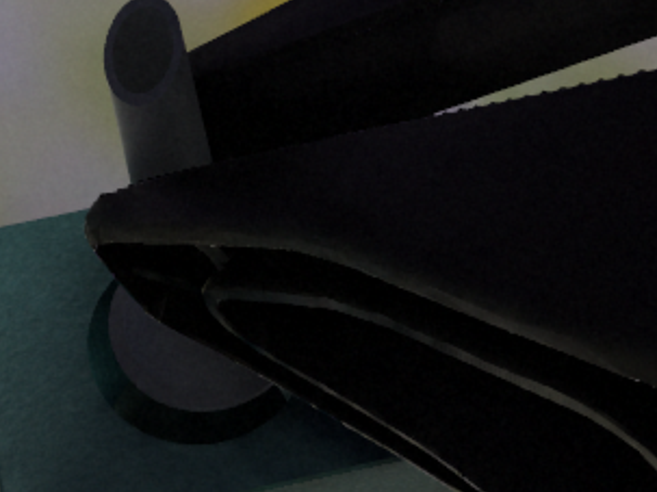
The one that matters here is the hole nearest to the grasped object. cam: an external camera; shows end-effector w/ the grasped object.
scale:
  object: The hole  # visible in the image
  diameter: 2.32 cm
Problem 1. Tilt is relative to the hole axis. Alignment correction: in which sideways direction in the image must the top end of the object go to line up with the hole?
Right

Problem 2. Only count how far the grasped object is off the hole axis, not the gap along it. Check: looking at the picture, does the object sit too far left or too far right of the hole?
Too far right

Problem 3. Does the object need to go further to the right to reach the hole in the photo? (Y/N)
N

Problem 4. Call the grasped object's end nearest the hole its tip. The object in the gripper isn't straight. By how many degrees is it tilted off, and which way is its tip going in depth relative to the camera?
1.7°, tip toward the camera

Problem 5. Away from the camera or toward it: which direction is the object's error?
Away from the camera.

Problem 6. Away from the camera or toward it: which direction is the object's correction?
Toward the camera.
